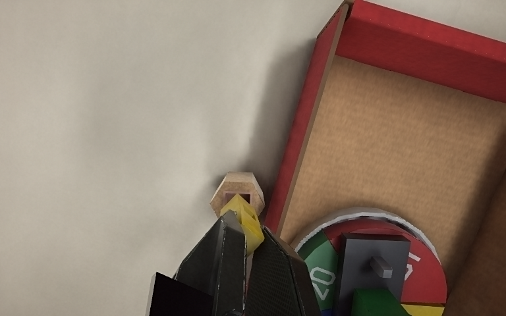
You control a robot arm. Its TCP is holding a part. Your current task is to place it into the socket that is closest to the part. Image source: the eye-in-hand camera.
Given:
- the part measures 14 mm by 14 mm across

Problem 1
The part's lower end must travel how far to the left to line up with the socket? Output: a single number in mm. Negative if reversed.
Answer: 0.4

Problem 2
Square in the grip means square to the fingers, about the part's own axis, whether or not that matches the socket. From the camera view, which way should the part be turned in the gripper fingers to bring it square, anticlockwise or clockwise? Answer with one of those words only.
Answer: anticlockwise

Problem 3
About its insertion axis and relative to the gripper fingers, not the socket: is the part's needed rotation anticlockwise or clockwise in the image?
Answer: anticlockwise

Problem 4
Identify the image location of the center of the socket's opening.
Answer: (237,205)

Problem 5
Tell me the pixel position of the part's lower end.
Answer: (237,209)

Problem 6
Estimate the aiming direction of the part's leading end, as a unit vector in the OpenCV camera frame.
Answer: [-0.12, -0.12, 0.99]

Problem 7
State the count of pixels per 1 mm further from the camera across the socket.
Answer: 1.6

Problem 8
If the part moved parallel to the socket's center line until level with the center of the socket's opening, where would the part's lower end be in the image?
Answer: (238,205)

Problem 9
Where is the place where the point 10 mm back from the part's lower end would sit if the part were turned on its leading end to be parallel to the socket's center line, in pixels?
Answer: (236,216)
